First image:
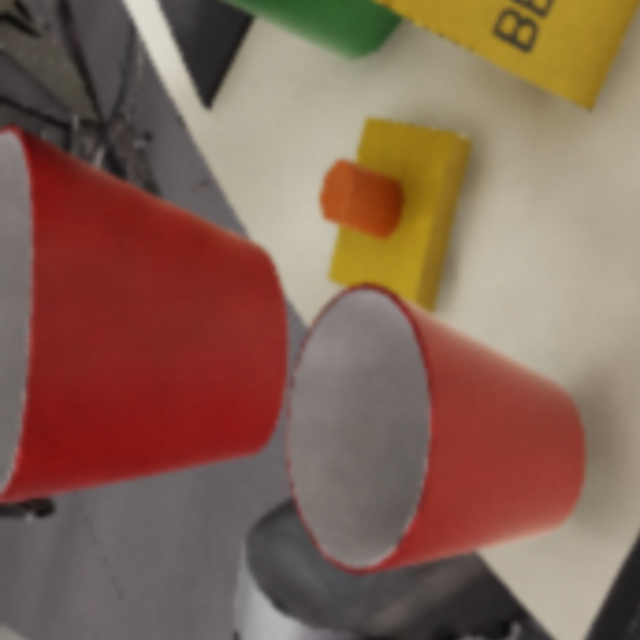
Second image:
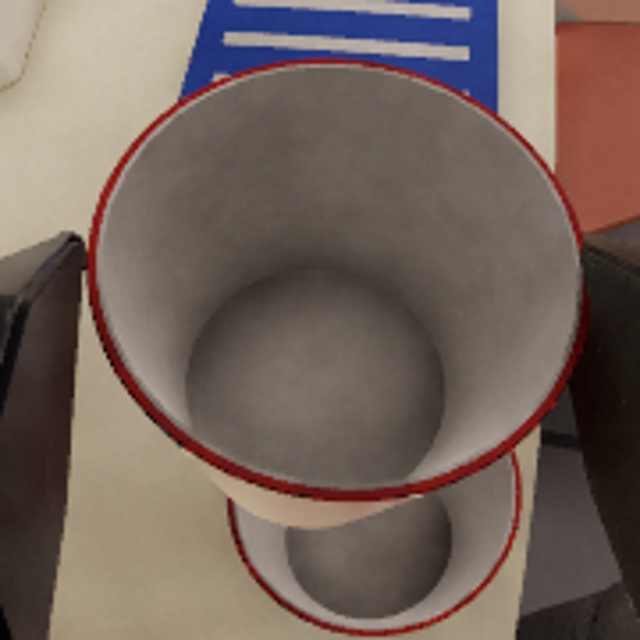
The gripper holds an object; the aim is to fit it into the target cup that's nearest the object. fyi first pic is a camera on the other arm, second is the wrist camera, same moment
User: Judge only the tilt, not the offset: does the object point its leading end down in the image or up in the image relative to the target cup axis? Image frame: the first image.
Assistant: up

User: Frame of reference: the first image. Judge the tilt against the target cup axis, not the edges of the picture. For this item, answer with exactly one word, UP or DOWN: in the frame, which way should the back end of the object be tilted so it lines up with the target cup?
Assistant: UP

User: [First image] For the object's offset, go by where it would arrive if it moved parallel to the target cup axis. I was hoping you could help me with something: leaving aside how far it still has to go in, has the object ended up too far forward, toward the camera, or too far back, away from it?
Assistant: forward

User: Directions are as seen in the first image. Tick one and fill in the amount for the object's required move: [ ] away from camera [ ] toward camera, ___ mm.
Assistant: Away from camera, 5.8 mm

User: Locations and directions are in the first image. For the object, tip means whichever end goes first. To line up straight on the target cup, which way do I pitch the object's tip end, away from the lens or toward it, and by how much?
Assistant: Away from the lens, 2.9°

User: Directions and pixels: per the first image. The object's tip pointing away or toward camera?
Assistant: toward
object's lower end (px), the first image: [246, 348]
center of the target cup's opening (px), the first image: [353, 427]
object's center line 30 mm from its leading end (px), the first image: [96, 329]
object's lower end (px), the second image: [309, 417]
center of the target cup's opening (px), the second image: [375, 489]
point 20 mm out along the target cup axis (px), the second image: [379, 453]
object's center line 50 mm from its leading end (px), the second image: [345, 247]
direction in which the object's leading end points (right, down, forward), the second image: [0.03, 0.55, 0.84]
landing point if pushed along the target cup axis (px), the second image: [314, 476]
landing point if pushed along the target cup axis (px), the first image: [373, 377]
